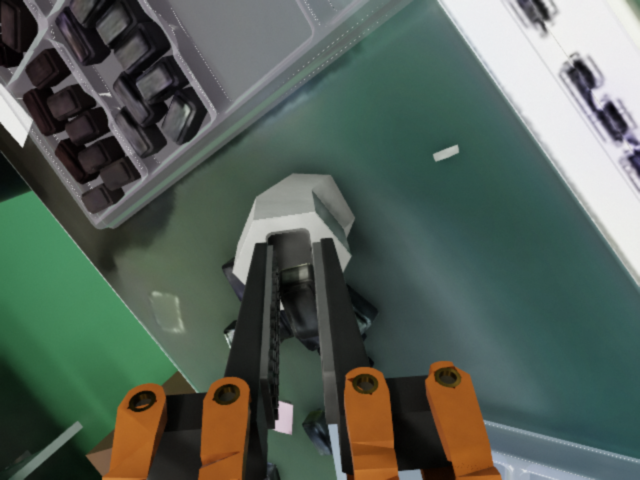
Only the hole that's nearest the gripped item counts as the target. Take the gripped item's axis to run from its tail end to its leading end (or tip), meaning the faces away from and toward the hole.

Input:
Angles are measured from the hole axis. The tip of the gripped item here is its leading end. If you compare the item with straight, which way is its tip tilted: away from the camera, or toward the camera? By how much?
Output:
Toward the camera, 7 degrees

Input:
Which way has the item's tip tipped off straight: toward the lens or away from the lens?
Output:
Toward the lens, by 7°.

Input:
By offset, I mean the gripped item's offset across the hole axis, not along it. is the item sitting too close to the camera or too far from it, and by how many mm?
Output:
too far from the camera, 4 mm

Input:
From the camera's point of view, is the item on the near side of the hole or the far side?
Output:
The far side.

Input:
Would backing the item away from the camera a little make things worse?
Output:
Yes

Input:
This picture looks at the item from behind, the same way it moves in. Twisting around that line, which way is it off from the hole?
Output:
Counterclockwise.

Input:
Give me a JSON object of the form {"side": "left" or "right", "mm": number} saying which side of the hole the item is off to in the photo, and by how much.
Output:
{"side": "right", "mm": 4}

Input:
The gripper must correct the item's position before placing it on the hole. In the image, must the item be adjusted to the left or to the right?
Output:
To the left

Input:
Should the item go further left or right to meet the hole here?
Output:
left

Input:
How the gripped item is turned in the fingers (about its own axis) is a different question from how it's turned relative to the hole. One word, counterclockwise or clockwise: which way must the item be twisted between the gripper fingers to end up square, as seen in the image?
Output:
clockwise

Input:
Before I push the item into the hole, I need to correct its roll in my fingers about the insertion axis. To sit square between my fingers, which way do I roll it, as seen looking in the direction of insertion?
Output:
Clockwise
